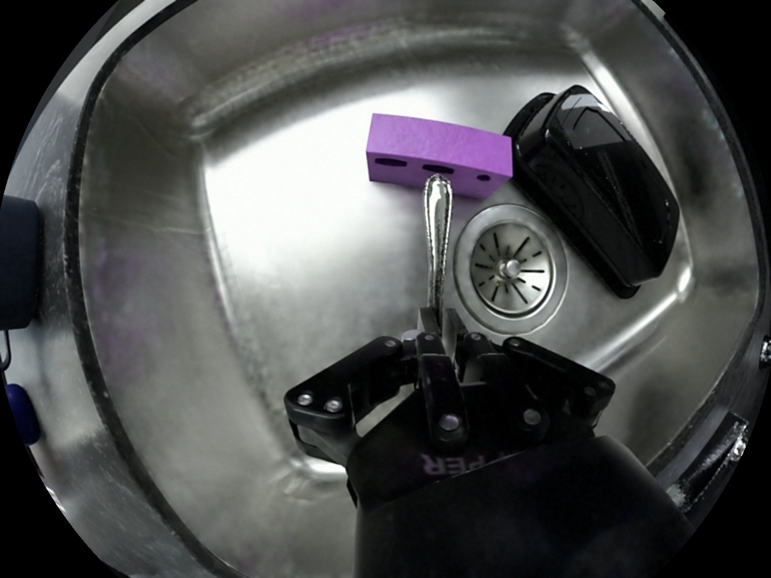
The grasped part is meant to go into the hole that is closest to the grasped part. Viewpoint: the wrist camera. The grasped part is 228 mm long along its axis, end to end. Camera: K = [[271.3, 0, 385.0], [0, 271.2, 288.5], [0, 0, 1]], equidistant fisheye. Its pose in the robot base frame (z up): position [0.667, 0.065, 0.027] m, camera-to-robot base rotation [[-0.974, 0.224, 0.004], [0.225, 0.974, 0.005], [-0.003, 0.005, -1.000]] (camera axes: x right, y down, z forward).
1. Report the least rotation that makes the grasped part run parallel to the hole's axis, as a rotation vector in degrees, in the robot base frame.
[0, 0, -5]
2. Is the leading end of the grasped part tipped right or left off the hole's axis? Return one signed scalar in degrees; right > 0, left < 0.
-5
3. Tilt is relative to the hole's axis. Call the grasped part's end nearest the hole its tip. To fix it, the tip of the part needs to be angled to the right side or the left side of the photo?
It needs to be angled to the right side.
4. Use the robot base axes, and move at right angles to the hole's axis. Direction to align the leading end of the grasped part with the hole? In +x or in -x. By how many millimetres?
-x, 0.3 mm
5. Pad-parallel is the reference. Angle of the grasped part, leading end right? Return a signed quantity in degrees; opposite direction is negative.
1
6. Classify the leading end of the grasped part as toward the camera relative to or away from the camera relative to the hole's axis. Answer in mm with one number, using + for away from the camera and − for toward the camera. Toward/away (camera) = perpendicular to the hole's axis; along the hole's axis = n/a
-0.1
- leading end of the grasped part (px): x=437, y=174
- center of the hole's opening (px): x=438, y=169
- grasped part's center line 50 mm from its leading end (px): x=437, y=245
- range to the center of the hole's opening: 19.5 cm
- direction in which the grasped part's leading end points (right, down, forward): [0.04, -1.00, 0.00]
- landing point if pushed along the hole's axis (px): x=438, y=169
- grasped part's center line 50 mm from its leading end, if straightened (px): x=431, y=245
